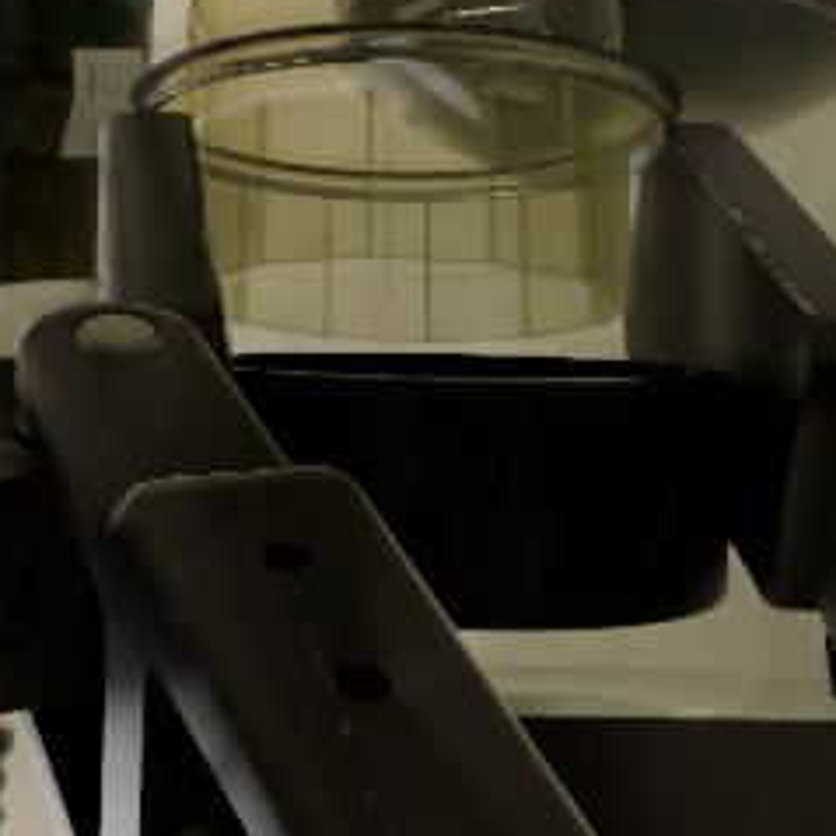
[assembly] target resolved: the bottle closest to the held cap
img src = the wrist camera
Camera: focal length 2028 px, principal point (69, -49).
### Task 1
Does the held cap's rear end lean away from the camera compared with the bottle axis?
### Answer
Yes

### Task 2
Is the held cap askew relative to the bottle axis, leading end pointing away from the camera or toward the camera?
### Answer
Toward

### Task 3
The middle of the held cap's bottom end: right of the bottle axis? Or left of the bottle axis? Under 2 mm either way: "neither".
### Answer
Right

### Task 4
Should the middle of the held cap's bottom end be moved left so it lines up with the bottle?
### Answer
Yes

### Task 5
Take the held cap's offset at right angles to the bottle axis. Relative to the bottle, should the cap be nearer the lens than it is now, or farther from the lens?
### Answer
Farther

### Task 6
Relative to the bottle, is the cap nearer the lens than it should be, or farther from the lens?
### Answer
Nearer
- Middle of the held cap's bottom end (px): (444, 362)
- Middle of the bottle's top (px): (400, 303)
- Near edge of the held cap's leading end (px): (447, 378)
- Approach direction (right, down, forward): [0.05, -0.93, 0.35]
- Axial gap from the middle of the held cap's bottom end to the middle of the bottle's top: 0.5 cm
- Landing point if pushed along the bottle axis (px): (443, 292)
